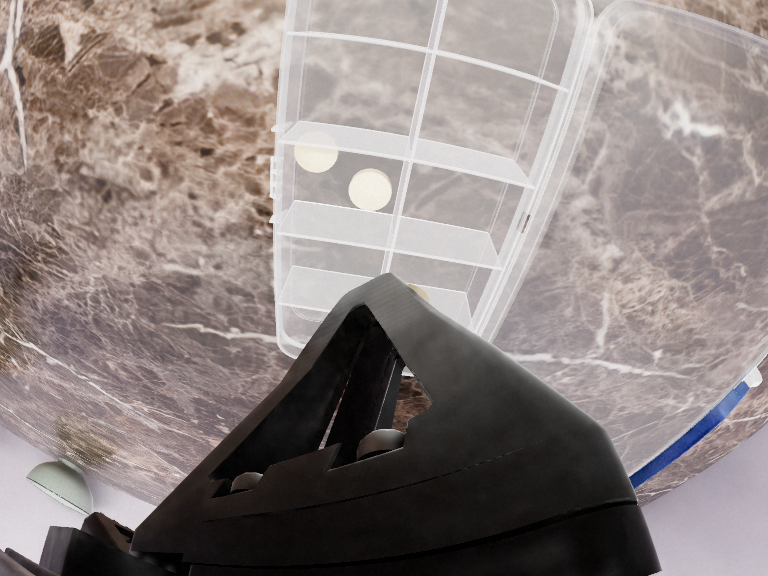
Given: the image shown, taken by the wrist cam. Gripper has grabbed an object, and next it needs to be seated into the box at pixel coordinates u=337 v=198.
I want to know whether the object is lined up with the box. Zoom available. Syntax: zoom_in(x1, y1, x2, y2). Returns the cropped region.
zoom_in(200, 60, 570, 430)
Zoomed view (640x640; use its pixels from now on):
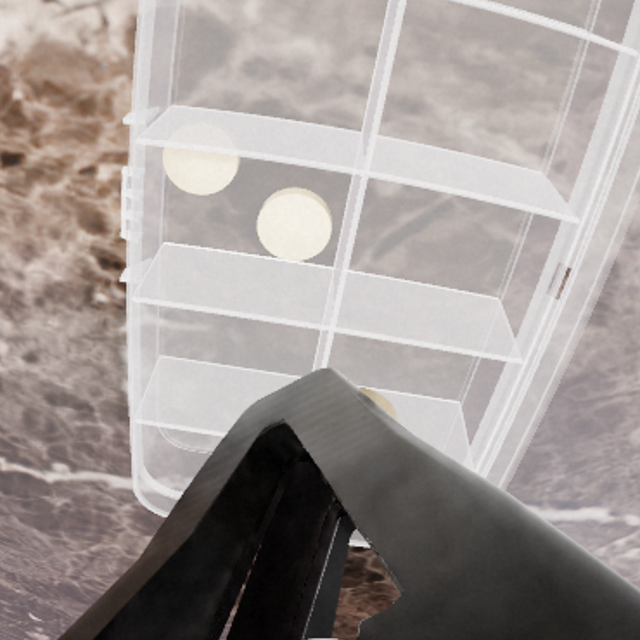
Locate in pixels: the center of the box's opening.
(237, 239)
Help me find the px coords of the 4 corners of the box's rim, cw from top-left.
(136, 144), (361, 176), (329, 327), (132, 297)
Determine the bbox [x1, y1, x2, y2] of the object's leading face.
[323, 379, 398, 433]
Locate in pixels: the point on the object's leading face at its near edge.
(365, 380)
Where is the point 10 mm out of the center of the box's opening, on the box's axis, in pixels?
(226, 273)
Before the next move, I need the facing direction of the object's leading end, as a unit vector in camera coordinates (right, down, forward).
[0.24, -0.69, 0.68]
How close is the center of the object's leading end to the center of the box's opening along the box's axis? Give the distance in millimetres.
5 mm
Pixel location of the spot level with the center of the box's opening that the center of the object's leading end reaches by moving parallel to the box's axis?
(360, 387)
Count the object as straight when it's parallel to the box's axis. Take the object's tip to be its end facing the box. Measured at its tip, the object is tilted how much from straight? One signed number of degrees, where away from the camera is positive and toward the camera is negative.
-7°
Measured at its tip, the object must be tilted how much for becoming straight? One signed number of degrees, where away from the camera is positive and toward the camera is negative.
+7°
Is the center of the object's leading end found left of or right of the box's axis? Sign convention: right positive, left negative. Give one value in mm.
+20
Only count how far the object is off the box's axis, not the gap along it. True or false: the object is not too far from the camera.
False
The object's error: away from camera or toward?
Away from the camera.
